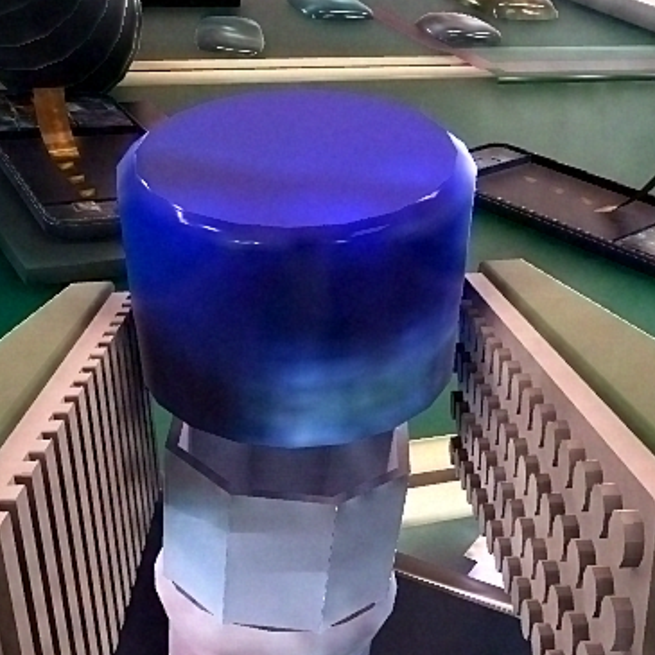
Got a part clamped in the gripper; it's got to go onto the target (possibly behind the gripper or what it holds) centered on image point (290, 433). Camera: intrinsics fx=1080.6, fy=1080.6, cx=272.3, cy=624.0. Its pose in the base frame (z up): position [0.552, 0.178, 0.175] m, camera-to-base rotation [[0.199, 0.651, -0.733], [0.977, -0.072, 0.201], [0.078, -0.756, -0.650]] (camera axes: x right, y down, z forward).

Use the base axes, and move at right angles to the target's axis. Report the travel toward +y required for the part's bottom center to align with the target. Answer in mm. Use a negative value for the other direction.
-0.3
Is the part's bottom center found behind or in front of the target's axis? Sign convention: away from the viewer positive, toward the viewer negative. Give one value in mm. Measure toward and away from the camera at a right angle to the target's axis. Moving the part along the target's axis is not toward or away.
2.2
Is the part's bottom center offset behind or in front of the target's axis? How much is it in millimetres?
2.2 mm behind
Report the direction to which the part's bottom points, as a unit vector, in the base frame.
[-0.08, 0.12, -0.99]
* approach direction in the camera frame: [-0.08, 0.76, 0.65]
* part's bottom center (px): x=296, y=351
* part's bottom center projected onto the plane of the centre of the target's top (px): x=289, y=422
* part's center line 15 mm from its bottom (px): x=295, y=218
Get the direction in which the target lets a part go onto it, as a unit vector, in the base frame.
[0.00, 0.00, -1.00]
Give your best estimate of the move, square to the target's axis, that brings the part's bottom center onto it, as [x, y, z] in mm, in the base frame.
[2.2, -0.3, 0.0]
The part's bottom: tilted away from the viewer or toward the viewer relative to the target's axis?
away
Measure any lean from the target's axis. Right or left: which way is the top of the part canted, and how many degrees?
Left, 5.2 degrees
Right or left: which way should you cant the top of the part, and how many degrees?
Right, 5.2 degrees
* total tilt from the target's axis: 8.1 degrees
